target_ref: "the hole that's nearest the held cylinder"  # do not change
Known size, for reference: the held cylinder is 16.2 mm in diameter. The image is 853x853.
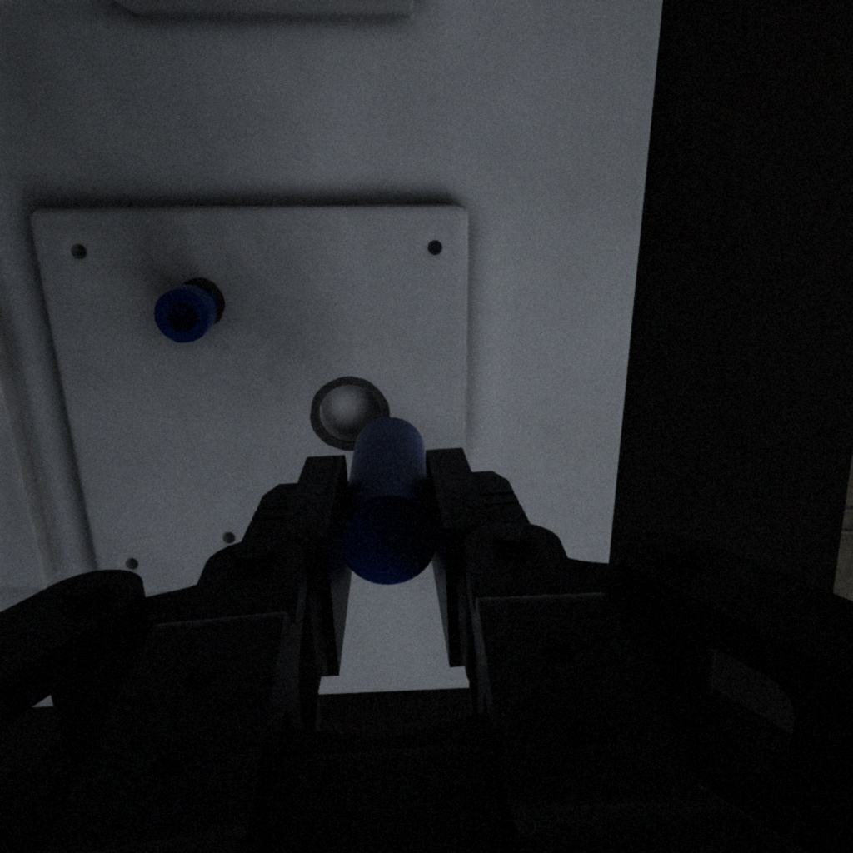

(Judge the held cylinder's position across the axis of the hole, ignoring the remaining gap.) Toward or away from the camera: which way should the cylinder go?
Away from the camera

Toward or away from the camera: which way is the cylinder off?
Toward the camera

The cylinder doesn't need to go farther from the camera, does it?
Yes, it does.

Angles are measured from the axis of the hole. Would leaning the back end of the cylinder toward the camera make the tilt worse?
Yes

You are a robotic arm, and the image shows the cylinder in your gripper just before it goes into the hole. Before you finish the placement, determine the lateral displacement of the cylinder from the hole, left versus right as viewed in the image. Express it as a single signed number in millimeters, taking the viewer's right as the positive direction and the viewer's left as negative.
+11 mm
